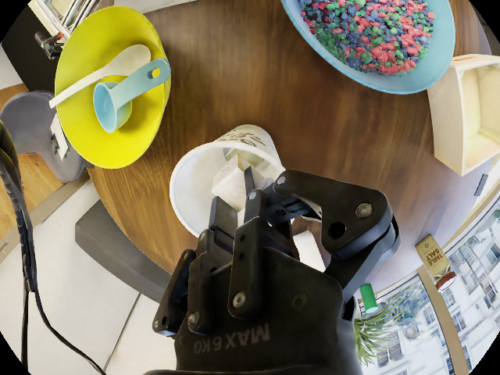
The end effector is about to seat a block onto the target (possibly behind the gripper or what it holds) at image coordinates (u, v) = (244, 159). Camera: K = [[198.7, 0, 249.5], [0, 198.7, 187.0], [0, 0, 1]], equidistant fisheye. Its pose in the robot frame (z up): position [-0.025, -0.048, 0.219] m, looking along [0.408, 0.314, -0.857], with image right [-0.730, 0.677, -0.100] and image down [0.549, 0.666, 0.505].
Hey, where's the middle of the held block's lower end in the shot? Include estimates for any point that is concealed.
(237, 174)

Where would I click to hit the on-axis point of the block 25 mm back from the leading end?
(238, 189)

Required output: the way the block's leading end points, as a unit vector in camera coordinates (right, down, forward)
[-0.06, -0.52, 0.85]

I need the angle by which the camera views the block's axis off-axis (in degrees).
28°

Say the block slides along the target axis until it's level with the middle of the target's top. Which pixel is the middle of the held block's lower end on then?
(242, 159)

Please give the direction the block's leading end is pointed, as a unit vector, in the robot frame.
[0.10, -0.12, -0.99]

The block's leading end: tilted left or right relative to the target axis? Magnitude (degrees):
left, 9°

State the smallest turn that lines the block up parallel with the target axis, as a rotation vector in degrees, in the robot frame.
[7, 6, 0]

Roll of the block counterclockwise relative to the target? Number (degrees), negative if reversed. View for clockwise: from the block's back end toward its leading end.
0
